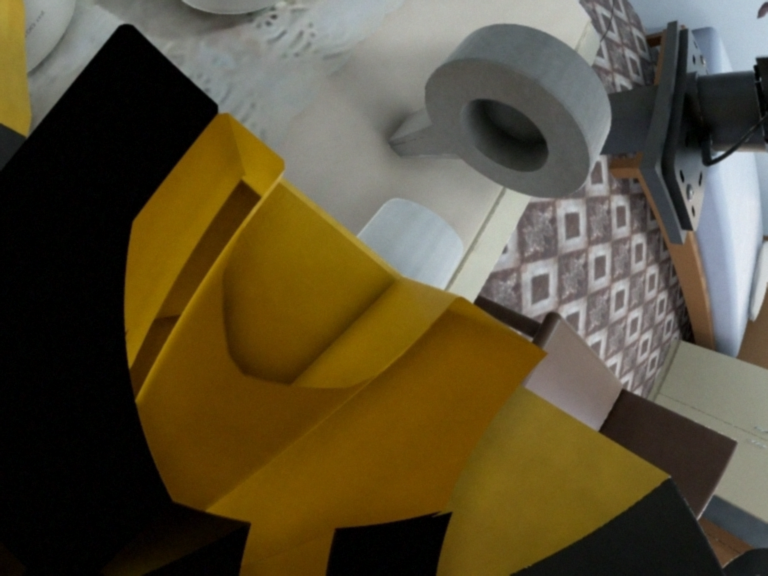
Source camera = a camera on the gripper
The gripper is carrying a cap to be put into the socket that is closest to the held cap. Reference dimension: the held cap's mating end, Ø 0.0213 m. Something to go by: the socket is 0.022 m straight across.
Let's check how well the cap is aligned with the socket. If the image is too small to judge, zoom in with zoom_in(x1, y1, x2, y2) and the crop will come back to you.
zoom_in(340, 0, 650, 310)
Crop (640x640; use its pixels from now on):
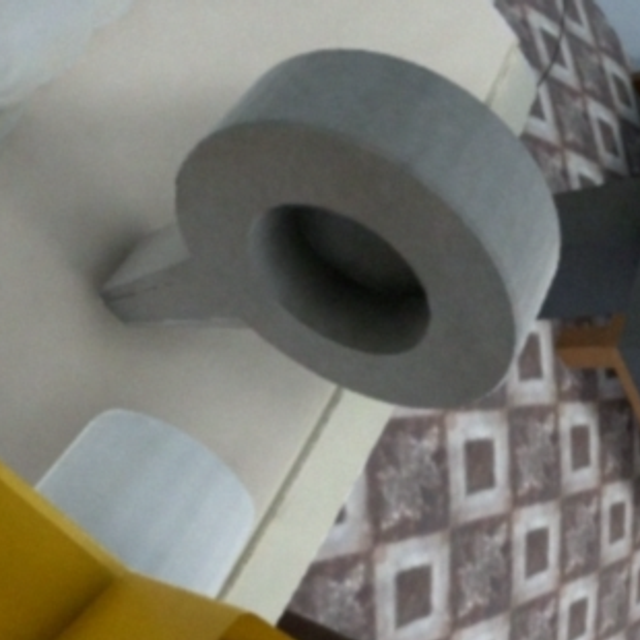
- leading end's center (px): [176, 467]
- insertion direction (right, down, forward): [0.57, -0.82, 0.07]
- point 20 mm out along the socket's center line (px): [243, 422]

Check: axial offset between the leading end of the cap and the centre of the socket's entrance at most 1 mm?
no
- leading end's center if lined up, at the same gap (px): [214, 465]
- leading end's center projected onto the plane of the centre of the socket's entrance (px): [291, 300]

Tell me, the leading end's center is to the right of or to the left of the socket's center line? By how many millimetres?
left, 3 mm

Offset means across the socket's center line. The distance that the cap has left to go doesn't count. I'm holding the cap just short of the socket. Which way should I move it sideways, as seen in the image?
Right.

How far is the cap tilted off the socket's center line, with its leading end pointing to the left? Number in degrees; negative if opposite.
1

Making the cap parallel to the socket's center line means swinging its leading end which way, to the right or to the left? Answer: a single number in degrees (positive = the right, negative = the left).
1

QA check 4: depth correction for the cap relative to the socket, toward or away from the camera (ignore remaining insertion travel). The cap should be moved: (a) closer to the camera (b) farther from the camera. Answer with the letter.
a

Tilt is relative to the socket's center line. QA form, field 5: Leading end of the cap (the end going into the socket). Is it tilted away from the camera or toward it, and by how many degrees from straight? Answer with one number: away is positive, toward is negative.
5°
